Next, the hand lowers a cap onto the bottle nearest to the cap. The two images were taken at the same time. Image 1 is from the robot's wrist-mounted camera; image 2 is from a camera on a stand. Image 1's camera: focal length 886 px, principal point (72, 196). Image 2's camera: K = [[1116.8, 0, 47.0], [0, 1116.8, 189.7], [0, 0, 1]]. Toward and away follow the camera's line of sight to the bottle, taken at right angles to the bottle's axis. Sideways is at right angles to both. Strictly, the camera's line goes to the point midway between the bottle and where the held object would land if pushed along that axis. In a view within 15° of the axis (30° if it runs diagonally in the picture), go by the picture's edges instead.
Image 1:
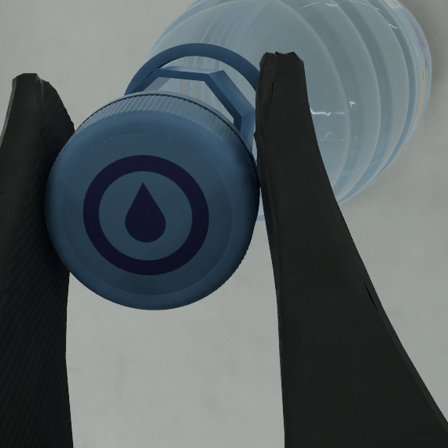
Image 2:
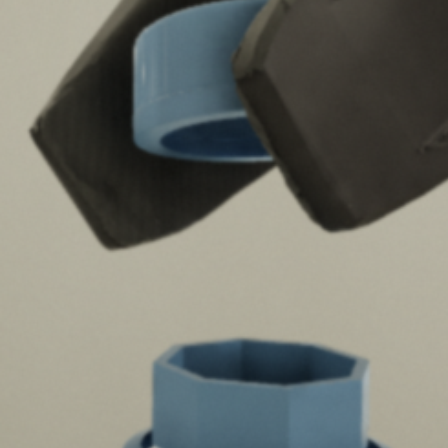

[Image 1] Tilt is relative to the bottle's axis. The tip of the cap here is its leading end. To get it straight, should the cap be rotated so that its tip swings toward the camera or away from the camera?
Toward the camera

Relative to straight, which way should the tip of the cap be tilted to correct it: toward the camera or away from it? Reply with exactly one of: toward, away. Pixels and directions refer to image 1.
toward

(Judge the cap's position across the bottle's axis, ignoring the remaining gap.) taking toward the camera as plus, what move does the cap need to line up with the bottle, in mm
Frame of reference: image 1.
-3.5 mm

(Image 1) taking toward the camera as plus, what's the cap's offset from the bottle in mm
+3.5 mm

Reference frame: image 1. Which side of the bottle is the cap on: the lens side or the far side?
the lens side

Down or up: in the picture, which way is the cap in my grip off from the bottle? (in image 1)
down

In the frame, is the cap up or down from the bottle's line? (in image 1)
It's down from the line in the frame.

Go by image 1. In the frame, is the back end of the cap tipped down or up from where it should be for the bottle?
down

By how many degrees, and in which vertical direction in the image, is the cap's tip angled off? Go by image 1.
11° up

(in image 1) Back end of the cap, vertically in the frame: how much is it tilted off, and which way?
11°, down
